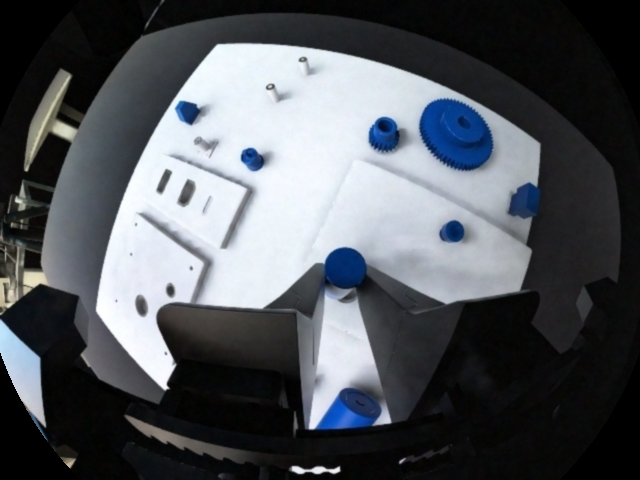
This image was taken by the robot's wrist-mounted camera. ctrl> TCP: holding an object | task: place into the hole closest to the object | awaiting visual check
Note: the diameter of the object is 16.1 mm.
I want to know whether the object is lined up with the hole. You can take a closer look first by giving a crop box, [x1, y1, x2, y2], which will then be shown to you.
[280, 240, 380, 340]
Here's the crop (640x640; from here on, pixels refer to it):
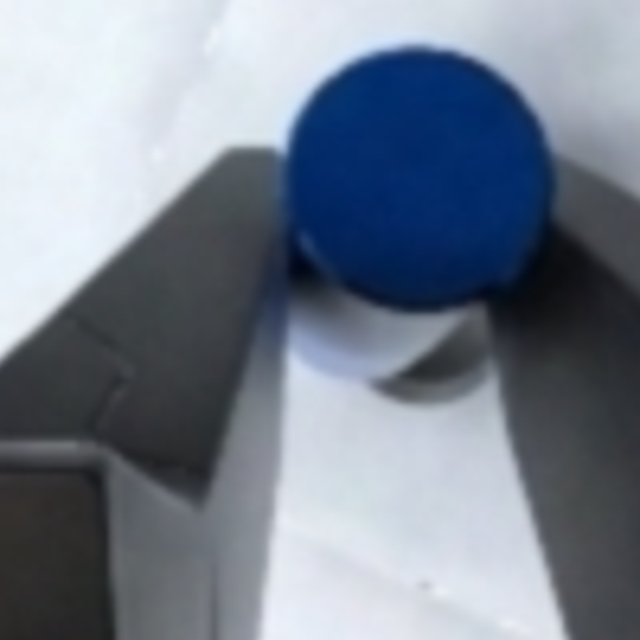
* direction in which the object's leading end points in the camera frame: [-0.01, 0.33, 0.94]
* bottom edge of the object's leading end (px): (359, 382)
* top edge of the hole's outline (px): (425, 232)
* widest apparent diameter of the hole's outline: 174 px
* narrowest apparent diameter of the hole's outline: 171 px
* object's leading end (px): (357, 293)

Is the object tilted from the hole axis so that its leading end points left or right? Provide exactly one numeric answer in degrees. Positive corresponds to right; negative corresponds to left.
-9

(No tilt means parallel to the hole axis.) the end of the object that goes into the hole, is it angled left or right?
left

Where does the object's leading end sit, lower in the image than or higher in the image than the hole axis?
higher

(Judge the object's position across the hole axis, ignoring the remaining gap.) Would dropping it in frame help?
Yes
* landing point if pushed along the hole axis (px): (366, 283)
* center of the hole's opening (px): (425, 319)

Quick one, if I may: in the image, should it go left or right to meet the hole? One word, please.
right

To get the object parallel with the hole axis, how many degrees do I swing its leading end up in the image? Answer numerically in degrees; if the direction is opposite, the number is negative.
14

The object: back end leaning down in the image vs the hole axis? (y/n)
no
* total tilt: 16°
